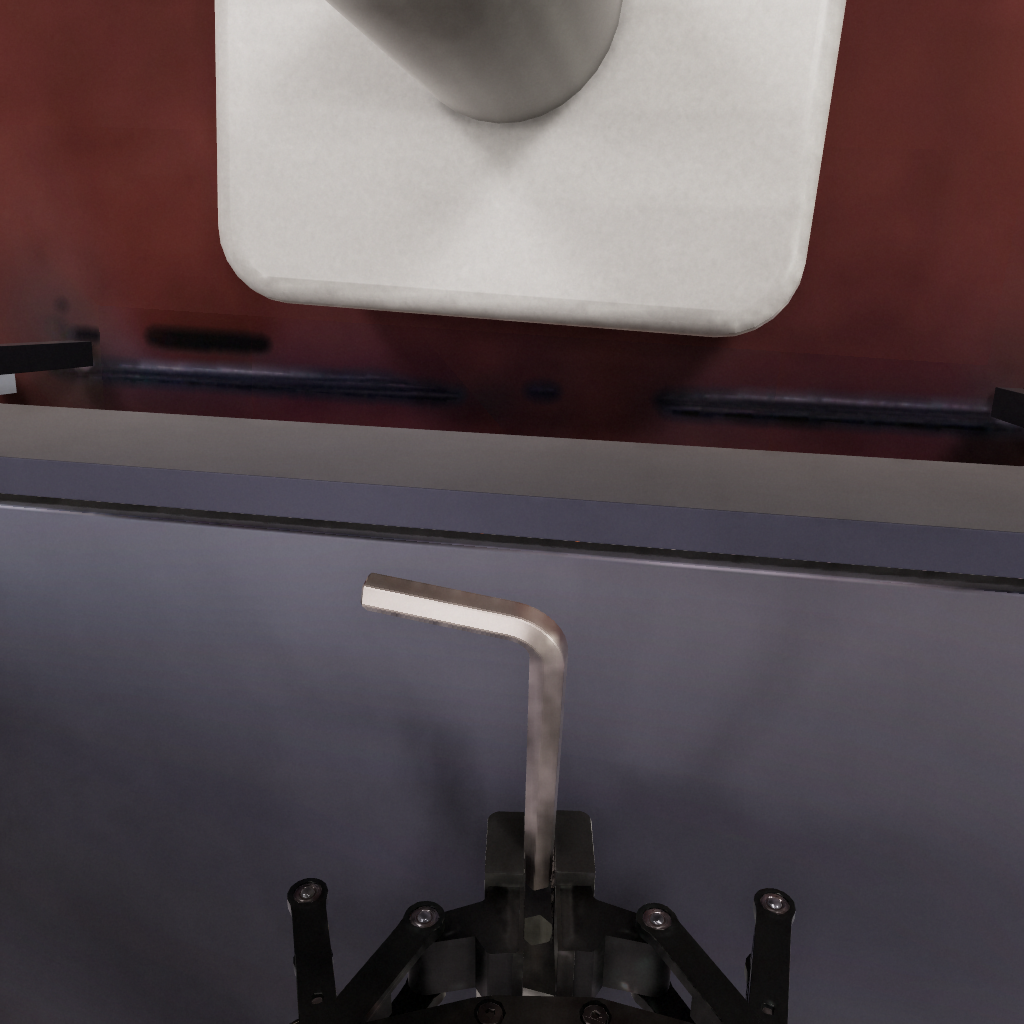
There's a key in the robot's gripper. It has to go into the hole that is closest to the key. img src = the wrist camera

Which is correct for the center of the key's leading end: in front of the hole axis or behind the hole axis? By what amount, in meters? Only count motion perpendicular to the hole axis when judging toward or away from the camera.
Behind, 0.0053 m

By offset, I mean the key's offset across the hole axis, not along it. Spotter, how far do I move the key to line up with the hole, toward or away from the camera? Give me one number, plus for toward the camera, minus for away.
+5.3 mm

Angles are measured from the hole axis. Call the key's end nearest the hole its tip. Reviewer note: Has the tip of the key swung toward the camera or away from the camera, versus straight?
The tip has swung 14° away from the camera.

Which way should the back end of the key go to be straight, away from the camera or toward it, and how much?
Away from the camera, 14 degrees.

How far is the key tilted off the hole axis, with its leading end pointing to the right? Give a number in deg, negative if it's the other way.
-1

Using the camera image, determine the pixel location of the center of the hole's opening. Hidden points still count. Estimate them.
(536, 929)

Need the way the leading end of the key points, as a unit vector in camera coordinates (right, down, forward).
[-0.01, 0.77, 0.64]

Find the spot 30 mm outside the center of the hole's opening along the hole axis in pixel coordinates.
(539, 824)

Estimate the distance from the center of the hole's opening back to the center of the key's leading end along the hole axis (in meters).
0.0092 m

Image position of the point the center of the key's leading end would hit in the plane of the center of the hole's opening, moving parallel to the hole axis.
(536, 907)
